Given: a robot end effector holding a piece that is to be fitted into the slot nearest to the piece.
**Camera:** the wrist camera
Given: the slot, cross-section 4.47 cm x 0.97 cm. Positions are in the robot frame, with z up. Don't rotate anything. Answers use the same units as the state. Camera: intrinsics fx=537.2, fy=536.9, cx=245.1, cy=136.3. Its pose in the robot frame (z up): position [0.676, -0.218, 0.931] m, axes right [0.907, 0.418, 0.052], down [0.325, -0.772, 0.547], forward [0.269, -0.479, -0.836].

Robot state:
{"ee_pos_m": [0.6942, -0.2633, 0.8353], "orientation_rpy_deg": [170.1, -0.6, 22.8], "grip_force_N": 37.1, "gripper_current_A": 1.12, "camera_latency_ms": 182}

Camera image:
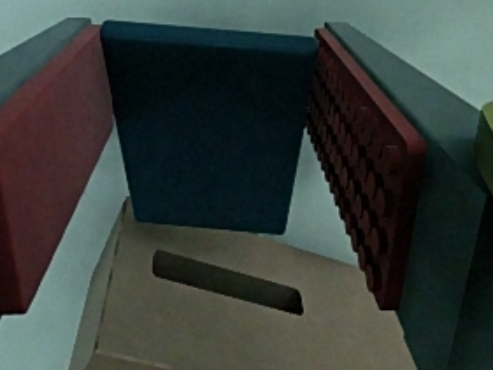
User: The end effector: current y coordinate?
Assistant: -0.2633 m
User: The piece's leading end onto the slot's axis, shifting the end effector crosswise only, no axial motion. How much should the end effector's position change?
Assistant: [0.0114, 0.0000, 0.0064]
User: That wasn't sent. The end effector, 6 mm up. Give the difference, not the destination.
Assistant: [0.0000, 0.0000, 0.0060]
